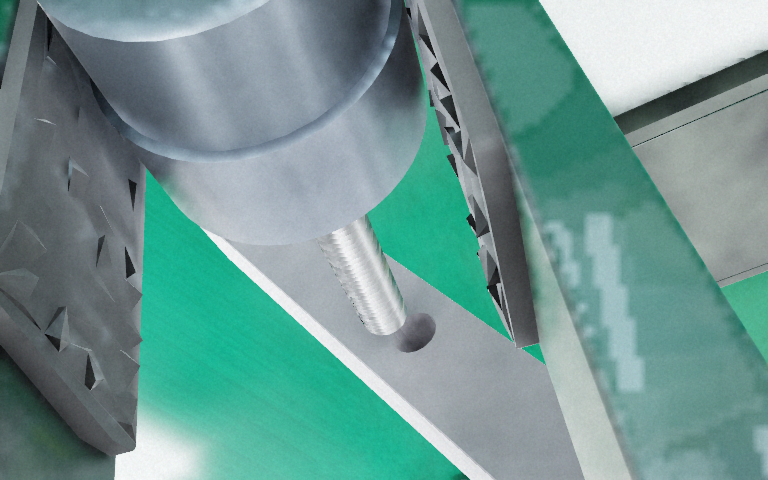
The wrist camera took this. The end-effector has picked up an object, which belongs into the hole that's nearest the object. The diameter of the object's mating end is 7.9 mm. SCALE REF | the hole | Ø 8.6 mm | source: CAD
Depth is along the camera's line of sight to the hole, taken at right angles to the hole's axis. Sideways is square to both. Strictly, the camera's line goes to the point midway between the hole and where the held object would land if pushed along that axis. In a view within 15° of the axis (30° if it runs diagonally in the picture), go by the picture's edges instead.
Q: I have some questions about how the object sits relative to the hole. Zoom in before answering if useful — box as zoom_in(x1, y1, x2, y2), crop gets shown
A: zoom_in(220, 180, 480, 440)
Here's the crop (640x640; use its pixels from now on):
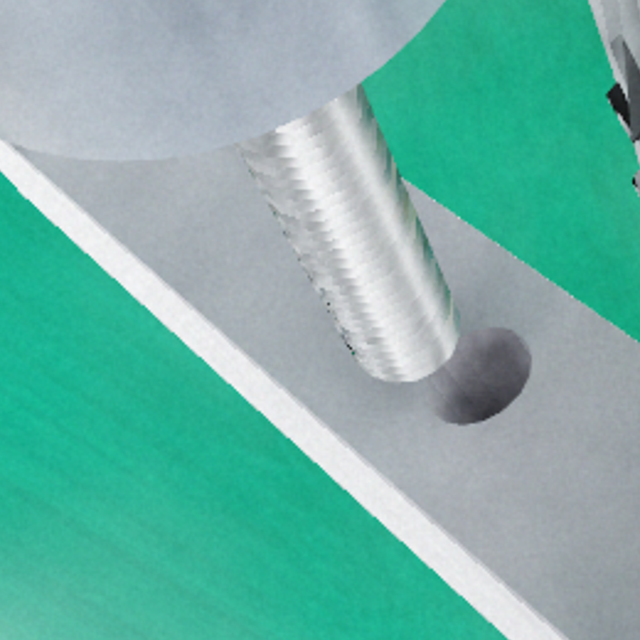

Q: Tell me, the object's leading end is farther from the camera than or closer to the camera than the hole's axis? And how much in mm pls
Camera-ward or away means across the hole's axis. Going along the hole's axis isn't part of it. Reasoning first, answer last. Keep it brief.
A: Leading end at (403, 328), hole at (478, 375)
Gap along the axis ≈ 11.5 mm
Pushed straight in, it lands at (474, 418)
Its miss has a component of 31.7 px closer to the camera
Scale that way ≈ 9.87 px/mm
Offset = 31.7 / 9.87 = 3.2 mm
Answer: closer, 3.2 mm

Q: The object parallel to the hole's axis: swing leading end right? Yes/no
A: yes

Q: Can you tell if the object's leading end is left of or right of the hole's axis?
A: left

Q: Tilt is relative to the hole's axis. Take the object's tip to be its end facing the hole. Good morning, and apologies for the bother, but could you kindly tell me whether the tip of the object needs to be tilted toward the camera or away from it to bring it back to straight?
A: Toward

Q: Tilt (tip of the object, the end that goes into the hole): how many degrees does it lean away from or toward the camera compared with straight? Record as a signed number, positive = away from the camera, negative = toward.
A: 22°

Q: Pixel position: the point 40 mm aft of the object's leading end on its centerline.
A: (267, 50)

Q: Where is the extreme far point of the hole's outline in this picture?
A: (452, 342)

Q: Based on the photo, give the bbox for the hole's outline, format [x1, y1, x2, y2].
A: [425, 327, 531, 424]

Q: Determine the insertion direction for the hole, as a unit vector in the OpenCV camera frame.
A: [0.45, 0.62, 0.64]

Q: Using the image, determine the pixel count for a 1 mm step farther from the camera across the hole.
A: 9.7
